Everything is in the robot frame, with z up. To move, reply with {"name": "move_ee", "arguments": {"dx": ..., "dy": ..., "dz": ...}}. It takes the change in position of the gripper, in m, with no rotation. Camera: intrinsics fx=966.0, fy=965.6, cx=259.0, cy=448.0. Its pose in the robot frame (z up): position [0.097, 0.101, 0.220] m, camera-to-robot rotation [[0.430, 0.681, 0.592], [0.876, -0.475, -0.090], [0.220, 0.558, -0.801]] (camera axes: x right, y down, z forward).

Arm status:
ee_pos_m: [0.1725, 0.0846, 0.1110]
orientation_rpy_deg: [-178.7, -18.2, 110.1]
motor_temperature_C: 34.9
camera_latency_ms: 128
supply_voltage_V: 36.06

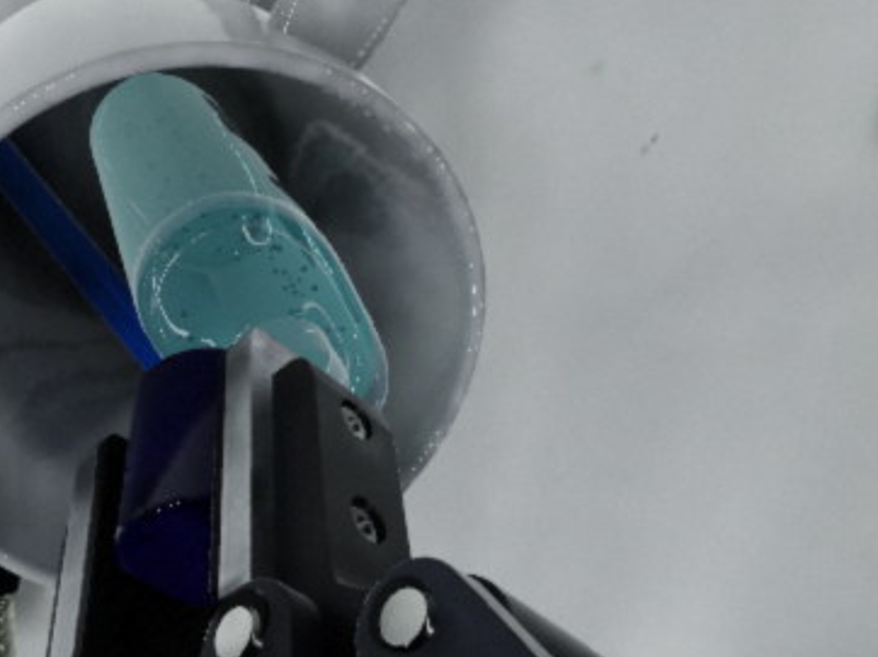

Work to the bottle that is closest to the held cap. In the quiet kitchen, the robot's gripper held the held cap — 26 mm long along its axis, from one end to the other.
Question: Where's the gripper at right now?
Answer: [0.1725, 0.0846, 0.1110]
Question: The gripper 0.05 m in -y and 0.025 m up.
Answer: {"name": "move_ee", "arguments": {"dx": 0.0000, "dy": -0.0500, "dz": 0.0250}}
